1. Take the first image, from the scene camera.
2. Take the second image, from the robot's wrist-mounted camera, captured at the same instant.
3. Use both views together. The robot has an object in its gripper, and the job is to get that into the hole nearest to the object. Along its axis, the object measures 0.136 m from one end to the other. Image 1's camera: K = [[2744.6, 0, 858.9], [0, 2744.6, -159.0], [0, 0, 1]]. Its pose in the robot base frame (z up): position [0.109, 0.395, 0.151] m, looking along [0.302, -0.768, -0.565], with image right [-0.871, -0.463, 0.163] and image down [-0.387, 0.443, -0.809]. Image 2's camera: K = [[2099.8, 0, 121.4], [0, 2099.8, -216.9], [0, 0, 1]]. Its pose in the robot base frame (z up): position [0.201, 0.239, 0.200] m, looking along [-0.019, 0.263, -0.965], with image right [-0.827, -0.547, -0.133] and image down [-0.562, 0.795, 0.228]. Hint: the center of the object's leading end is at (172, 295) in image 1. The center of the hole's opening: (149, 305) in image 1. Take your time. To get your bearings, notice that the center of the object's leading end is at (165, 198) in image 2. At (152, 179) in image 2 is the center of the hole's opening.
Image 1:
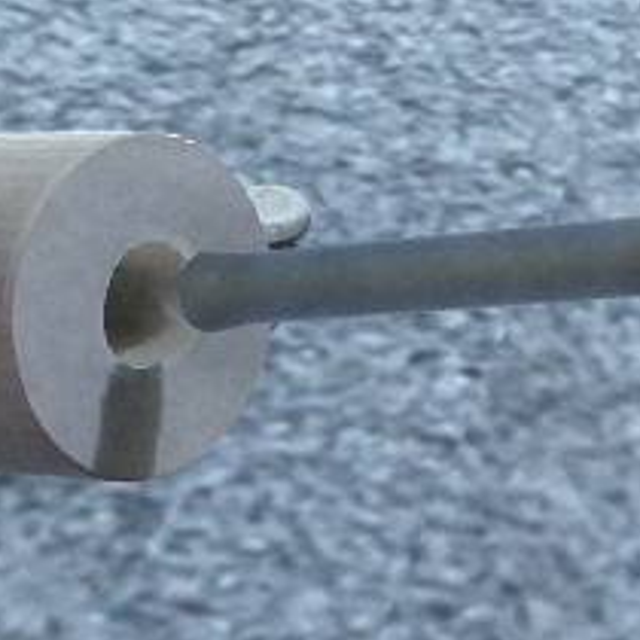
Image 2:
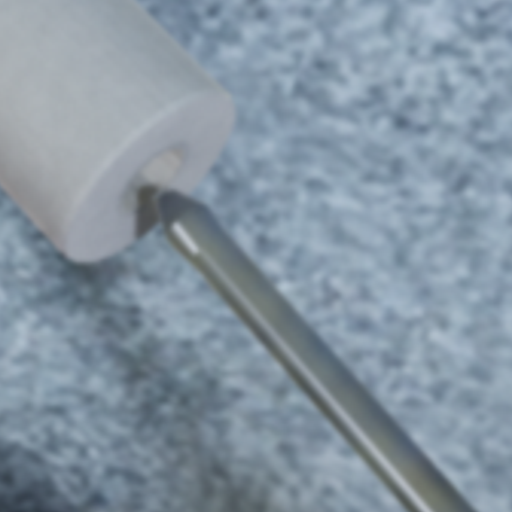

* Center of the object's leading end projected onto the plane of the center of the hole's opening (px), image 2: (148, 180)
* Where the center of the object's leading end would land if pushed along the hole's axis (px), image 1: (144, 294)
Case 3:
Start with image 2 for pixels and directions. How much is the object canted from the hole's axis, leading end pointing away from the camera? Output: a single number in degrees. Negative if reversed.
+5
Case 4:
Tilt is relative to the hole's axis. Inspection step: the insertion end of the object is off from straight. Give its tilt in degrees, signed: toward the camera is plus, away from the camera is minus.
-5°
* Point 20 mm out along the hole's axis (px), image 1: (425, 313)
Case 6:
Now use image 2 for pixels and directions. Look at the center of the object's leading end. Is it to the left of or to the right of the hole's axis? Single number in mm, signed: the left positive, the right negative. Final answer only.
+0.3
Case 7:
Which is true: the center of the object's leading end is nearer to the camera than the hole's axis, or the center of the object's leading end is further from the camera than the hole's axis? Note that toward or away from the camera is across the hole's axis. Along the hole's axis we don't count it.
Nearer
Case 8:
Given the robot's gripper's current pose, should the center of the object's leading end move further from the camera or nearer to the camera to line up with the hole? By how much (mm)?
Further, 0.6 mm
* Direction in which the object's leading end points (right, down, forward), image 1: [-0.81, 0.16, 0.56]
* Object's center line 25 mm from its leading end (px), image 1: (518, 259)
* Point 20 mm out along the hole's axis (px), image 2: (321, 356)
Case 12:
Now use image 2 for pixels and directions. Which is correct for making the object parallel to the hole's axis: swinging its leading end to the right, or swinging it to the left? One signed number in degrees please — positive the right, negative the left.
-1
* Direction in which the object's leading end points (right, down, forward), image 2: [-0.61, -0.57, 0.55]
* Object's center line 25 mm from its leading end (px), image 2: (372, 425)
